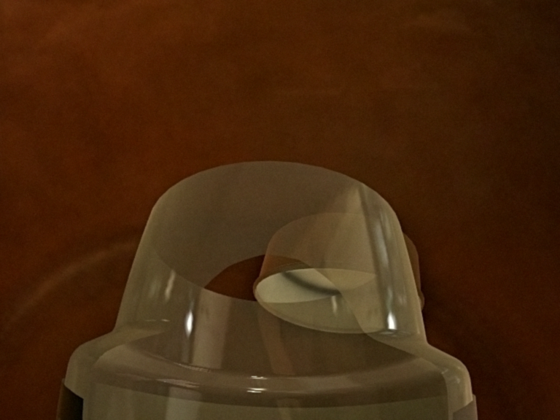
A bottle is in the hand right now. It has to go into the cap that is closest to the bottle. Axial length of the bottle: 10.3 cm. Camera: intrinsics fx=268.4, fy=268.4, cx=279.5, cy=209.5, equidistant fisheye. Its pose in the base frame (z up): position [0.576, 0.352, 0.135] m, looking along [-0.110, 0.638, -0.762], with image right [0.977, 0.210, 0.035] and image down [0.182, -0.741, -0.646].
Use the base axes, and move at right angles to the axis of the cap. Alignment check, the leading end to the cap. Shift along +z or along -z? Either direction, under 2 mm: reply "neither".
-z
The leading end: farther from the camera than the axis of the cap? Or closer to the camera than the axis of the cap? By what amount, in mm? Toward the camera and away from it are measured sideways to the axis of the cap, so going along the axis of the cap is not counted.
closer, 27 mm
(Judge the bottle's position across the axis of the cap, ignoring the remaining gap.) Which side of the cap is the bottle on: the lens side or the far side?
the lens side
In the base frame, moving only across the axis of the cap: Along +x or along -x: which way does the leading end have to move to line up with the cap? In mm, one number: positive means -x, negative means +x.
-15
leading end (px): [273, 259]
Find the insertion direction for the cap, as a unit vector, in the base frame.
[0.00, 1.00, 0.00]
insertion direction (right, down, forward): [0.21, -0.74, 0.64]
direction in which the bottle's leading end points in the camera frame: [0.02, -0.77, 0.64]
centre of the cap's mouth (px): [337, 308]
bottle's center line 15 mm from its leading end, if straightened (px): [245, 363]
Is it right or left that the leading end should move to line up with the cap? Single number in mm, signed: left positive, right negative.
-13
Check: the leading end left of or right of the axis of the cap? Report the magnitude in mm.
left, 13 mm
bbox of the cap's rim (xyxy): [256, 266, 421, 332]
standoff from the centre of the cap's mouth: 5 mm
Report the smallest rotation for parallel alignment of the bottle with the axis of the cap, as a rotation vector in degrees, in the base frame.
[-1, 0, -11]
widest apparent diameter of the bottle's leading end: 253 px
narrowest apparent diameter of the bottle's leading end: 140 px
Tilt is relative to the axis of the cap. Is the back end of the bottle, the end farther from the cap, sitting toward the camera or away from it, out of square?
Away from it
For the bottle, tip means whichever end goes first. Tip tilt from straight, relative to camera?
2° toward the camera.
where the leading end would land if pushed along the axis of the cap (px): [280, 233]
